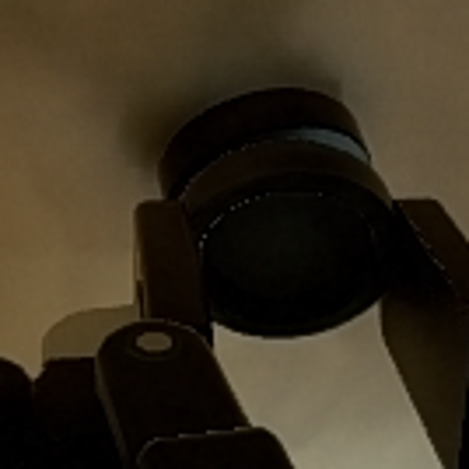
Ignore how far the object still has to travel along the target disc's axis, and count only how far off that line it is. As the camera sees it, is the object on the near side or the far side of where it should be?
the near side
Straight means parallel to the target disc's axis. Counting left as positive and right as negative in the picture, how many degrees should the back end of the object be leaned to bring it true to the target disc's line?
-5.9°
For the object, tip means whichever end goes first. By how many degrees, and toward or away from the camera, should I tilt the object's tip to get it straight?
14.7 degrees, toward the camera.
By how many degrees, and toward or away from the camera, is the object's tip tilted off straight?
14.7 degrees, away from the camera.
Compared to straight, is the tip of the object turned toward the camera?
No
